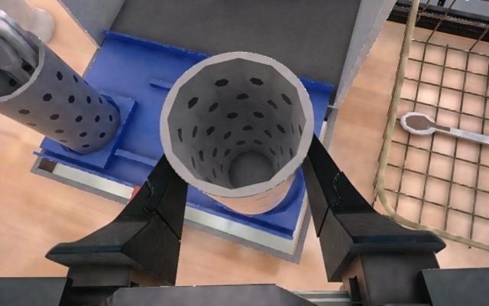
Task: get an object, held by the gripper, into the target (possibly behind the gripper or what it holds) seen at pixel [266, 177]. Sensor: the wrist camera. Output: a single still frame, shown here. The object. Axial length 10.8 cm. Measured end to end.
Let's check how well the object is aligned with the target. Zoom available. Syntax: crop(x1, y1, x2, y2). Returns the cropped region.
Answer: crop(180, 80, 390, 290)
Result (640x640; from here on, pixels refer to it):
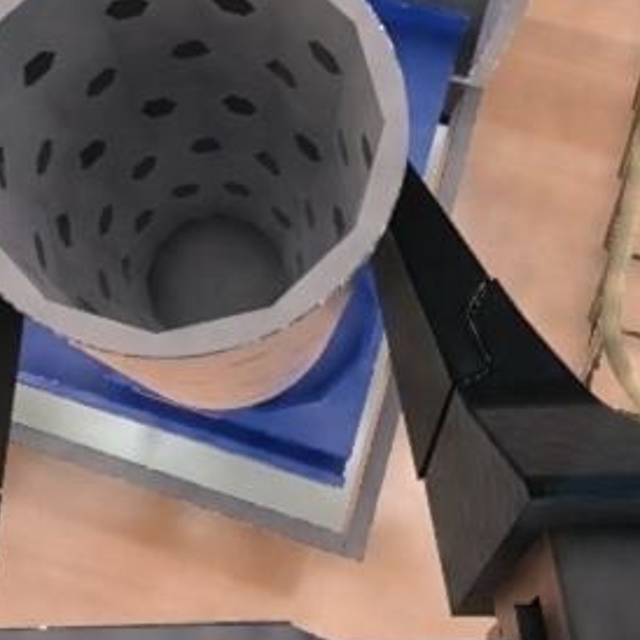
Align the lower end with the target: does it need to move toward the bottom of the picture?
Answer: No
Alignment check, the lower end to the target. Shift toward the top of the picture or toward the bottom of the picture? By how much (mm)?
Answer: 8 mm up
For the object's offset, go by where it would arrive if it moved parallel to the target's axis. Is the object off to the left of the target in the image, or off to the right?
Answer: It's off to the left.
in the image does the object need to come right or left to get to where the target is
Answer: right
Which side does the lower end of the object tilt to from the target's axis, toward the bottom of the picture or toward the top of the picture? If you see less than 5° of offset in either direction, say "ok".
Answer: ok
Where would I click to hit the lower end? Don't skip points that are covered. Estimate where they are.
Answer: x=217, y=285
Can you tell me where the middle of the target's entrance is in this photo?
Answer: x=263, y=295
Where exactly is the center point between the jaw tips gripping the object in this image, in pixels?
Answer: x=196, y=166
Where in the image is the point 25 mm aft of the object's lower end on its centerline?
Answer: x=211, y=263
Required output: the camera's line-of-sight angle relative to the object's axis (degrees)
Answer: 11
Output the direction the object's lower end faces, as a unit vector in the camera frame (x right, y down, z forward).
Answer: [0.08, 0.26, 0.96]
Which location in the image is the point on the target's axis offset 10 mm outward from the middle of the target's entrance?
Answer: x=263, y=287
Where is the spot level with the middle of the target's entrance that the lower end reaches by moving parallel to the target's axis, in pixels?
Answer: x=225, y=323
